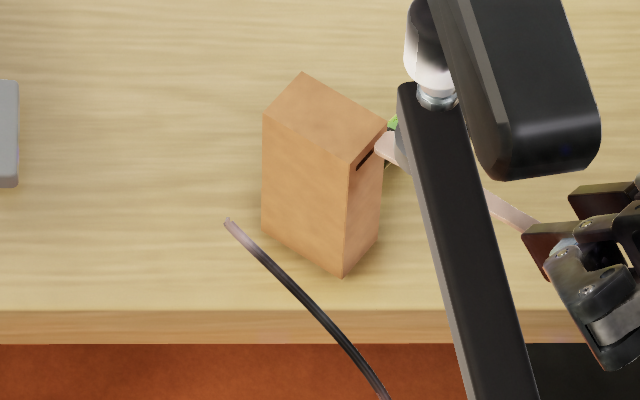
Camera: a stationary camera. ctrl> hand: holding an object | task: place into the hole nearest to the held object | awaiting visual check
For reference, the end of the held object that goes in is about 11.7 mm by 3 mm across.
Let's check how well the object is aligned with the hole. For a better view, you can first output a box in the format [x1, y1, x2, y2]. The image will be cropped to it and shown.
[320, 80, 440, 200]
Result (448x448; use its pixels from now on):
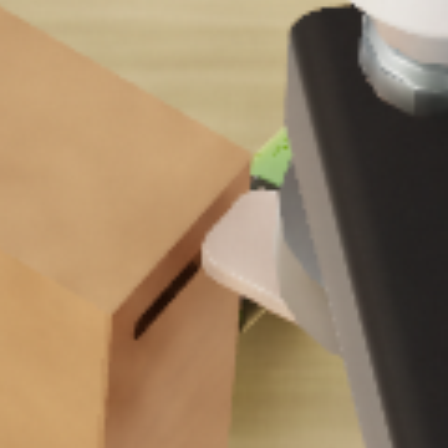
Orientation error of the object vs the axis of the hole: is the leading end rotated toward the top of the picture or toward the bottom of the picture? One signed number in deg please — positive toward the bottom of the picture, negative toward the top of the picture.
+0.3
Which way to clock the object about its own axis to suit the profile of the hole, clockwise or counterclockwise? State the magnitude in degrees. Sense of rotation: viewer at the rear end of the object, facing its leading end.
Clockwise, 0.3°
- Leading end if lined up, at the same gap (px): (177, 299)
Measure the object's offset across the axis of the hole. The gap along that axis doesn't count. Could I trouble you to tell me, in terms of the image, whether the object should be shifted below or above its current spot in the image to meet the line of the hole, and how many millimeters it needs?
Below, 9.1 mm
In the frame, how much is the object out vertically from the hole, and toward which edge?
9.1 mm, toward the top edge
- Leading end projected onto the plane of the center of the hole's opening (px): (213, 217)
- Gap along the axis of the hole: 1.0 mm
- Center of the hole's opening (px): (169, 294)
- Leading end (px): (222, 222)
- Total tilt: 0.3°
